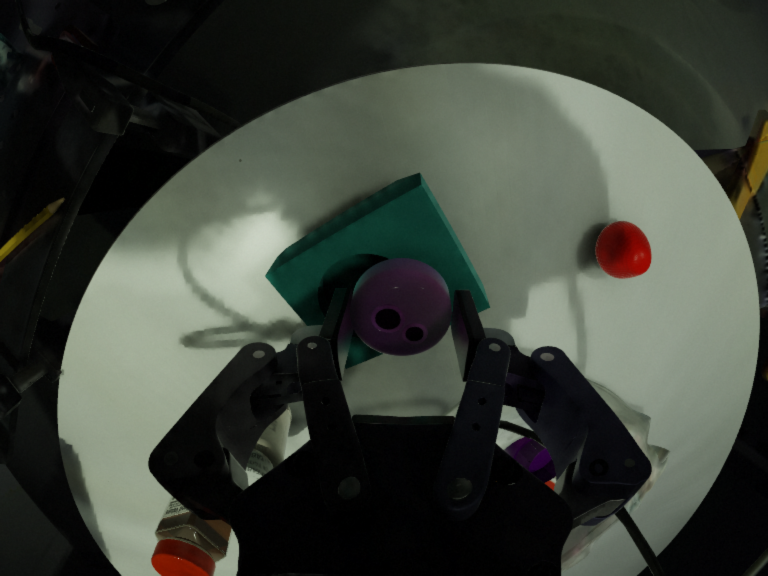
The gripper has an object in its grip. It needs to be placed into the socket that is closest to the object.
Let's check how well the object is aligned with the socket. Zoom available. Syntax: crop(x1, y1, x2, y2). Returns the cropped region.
crop(260, 110, 550, 400)
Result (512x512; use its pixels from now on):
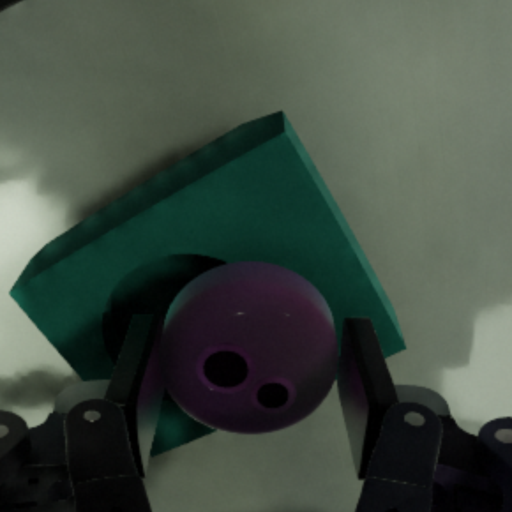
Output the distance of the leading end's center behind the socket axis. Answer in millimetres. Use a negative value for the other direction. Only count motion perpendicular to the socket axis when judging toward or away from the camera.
-7.8
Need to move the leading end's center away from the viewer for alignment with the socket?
yes
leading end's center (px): [248, 336]
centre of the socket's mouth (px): [188, 335]
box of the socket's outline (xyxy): [102, 253, 280, 404]
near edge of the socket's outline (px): [195, 254]
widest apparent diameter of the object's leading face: 171 px
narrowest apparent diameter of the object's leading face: 144 px
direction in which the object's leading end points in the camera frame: [0.05, -0.52, 0.85]
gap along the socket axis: 9.1 mm
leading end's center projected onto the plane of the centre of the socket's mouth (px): [249, 318]
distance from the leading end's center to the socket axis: 17.9 mm
